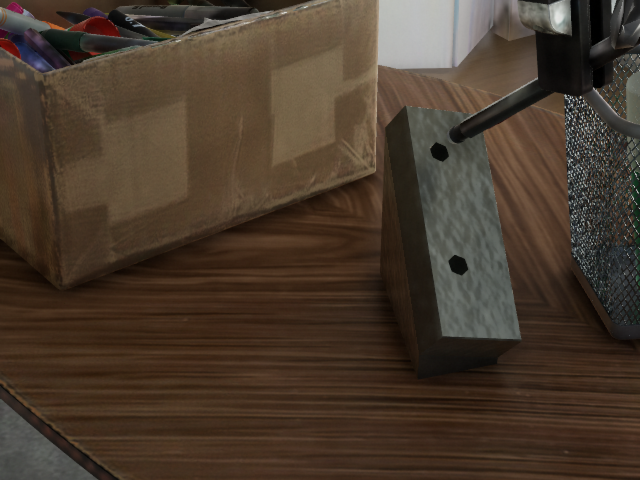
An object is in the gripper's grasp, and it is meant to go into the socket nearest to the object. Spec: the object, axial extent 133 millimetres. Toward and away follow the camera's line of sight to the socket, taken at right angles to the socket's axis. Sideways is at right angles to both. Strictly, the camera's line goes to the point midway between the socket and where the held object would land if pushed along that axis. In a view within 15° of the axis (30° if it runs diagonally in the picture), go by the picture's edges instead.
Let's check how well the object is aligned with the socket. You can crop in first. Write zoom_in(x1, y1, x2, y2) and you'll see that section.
zoom_in(410, 70, 510, 170)
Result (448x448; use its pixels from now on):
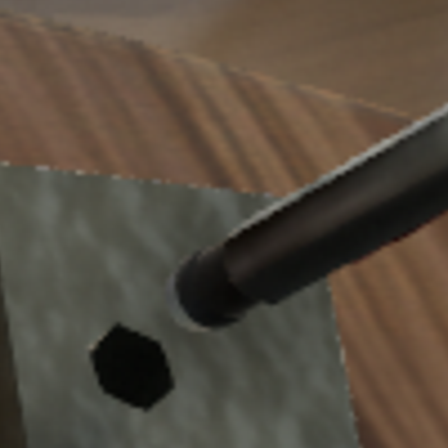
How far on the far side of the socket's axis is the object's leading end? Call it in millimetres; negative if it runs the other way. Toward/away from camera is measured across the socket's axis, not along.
1.6
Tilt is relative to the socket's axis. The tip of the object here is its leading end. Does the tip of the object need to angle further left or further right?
Further right
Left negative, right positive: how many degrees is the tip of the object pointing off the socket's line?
-10°
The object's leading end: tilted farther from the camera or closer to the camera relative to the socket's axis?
Farther
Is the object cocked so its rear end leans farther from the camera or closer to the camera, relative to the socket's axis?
Closer
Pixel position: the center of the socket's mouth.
[131, 367]
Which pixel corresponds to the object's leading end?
[189, 302]
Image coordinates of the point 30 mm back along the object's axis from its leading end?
[371, 199]
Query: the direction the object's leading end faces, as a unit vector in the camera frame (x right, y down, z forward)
[-0.47, 0.25, 0.85]
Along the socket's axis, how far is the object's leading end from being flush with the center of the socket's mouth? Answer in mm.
10.9 mm
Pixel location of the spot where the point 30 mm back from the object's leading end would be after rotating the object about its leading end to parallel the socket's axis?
[344, 146]
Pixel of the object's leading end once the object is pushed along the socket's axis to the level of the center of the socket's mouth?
[136, 355]
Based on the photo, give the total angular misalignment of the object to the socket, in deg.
11 deg
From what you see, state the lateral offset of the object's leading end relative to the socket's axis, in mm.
1.7 mm
